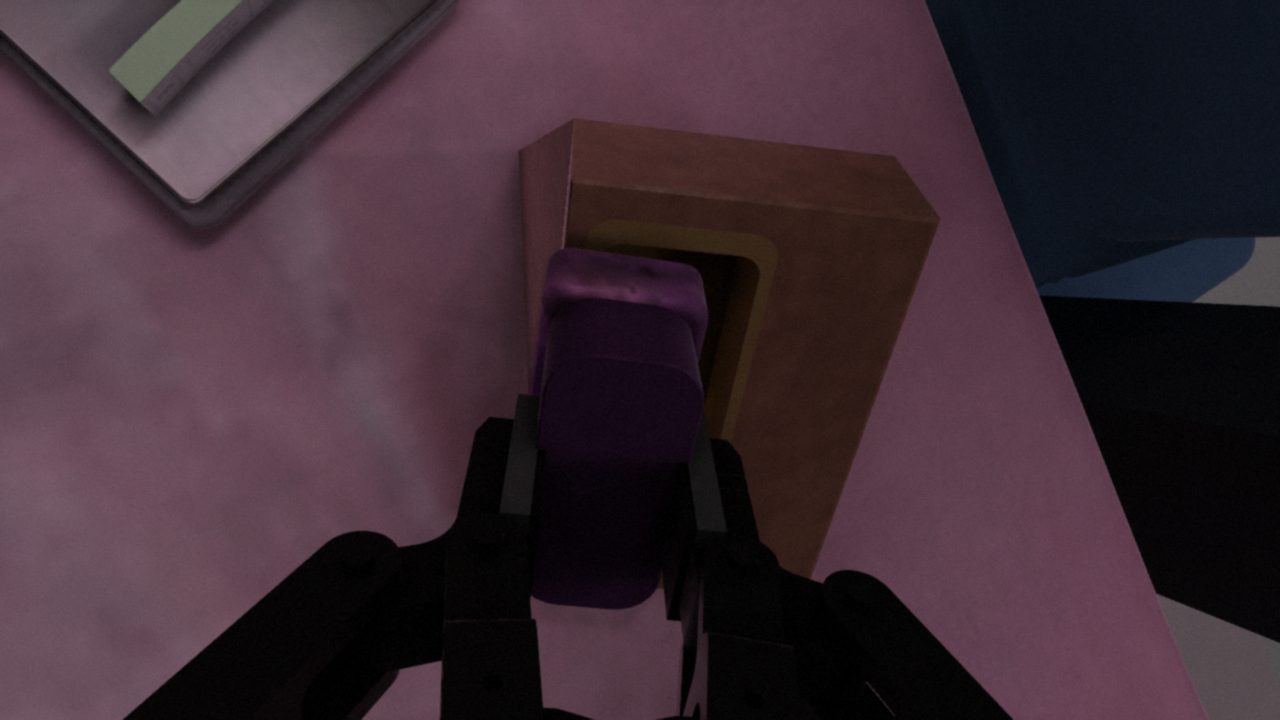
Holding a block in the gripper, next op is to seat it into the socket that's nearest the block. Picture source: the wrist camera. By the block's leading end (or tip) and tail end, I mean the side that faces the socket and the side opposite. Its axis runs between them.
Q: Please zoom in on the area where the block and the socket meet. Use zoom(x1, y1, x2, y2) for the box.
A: zoom(410, 40, 940, 570)
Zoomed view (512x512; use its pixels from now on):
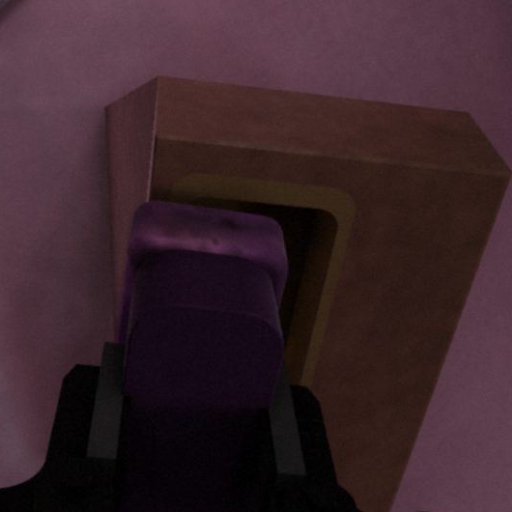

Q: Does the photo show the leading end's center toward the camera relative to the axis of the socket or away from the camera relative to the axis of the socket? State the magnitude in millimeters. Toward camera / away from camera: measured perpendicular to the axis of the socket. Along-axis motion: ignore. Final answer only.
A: toward, 6 mm

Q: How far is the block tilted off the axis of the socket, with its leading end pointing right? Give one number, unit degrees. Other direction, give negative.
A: 0

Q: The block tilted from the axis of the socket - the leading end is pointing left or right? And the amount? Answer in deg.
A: 0 degrees

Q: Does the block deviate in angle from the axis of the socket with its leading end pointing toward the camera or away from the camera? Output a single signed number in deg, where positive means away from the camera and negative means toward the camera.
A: 3

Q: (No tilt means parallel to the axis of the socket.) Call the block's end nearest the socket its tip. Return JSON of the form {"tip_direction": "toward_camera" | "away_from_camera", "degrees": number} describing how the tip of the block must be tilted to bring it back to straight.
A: {"tip_direction": "toward_camera", "degrees": 3}

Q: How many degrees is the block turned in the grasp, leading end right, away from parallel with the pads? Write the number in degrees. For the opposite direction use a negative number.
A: 0

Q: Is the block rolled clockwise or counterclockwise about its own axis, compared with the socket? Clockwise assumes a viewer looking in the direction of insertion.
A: clockwise

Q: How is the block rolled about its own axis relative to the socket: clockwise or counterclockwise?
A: clockwise

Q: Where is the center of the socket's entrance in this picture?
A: [241, 322]

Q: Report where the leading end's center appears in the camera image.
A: [188, 327]

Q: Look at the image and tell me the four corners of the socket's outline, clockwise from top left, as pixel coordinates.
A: [184, 194], [342, 211], [289, 428], [156, 418]

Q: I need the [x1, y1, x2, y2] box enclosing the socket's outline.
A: [156, 194, 342, 428]

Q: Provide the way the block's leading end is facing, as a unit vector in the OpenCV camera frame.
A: [-0.05, -0.52, 0.85]

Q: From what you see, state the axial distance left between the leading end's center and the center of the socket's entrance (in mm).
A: 9 mm

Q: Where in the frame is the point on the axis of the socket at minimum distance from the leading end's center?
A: [244, 345]

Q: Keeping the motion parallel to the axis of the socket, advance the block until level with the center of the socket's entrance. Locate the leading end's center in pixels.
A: [188, 305]

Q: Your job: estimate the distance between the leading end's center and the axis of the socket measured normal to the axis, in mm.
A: 14 mm
